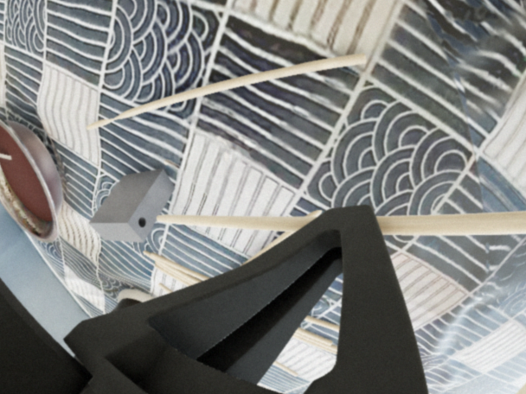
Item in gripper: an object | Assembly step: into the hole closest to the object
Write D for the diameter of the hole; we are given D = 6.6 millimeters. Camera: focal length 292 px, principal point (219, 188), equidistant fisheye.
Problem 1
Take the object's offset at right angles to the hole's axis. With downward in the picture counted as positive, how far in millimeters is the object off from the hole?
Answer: -2.3 mm
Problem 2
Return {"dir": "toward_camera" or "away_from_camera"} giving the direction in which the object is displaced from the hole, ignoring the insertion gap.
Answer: {"dir": "away_from_camera"}
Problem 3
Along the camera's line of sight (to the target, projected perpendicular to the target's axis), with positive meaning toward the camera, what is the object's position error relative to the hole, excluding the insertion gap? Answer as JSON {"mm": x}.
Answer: {"mm": -4.7}
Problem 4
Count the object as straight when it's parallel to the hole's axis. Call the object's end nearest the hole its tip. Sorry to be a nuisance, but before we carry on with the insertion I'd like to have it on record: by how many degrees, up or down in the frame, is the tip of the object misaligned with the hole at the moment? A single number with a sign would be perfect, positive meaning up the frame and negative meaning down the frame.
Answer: +2°
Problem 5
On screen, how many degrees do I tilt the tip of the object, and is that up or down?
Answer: 2°, down
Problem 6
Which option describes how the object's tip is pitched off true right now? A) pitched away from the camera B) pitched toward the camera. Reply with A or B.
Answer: A
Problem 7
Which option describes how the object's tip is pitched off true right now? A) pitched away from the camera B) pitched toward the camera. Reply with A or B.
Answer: A
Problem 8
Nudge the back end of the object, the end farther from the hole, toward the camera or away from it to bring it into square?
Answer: Away from it
